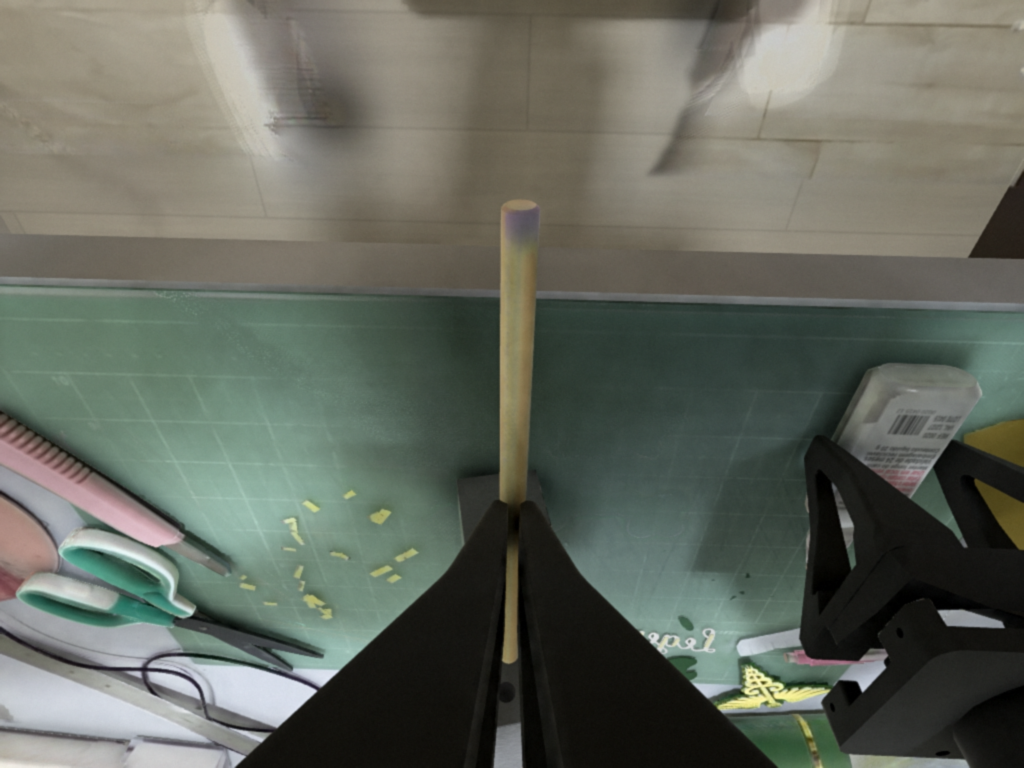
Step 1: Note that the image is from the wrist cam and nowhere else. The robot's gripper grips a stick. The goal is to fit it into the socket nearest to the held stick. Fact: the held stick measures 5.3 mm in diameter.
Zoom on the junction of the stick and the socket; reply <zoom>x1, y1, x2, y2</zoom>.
<zoom>420, 580, 600, 760</zoom>
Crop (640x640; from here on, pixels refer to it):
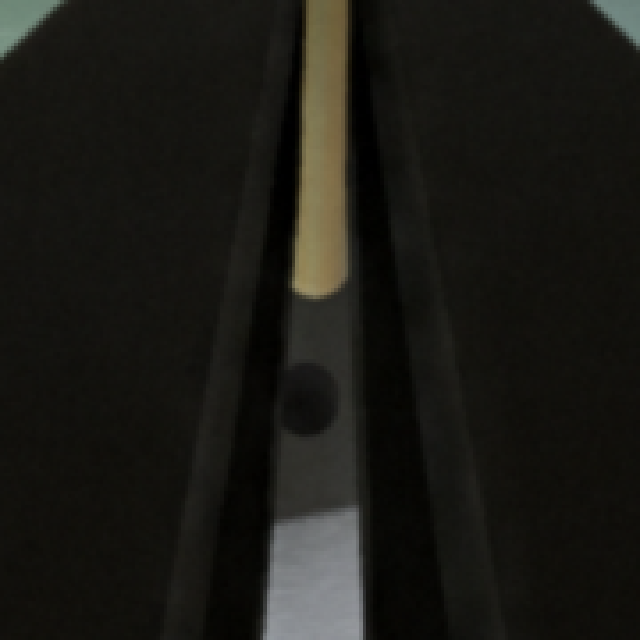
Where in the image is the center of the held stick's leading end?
(315, 265)
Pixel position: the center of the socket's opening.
(306, 398)
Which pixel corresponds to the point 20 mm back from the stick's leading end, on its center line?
(319, 132)
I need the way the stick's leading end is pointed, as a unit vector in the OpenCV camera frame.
[-0.02, 0.79, 0.61]
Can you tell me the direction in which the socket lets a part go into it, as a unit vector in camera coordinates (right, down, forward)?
[-0.01, 0.79, 0.61]
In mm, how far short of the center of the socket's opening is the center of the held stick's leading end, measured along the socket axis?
29 mm
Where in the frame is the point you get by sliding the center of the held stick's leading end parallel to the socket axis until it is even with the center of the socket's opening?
(312, 422)
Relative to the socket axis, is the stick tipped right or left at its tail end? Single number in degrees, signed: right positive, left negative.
0
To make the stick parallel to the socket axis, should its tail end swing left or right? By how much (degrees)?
0°
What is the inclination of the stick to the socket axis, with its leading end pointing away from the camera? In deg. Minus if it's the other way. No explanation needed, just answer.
0
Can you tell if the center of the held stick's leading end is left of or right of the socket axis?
Right
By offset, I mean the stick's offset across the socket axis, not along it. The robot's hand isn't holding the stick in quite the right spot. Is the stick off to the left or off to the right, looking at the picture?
It's off to the right.
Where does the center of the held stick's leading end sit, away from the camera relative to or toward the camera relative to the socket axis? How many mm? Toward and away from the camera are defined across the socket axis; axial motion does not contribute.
2 mm toward
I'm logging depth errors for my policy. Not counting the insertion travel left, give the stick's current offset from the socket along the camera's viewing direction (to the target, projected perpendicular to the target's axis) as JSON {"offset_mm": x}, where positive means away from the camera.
{"offset_mm": -2}
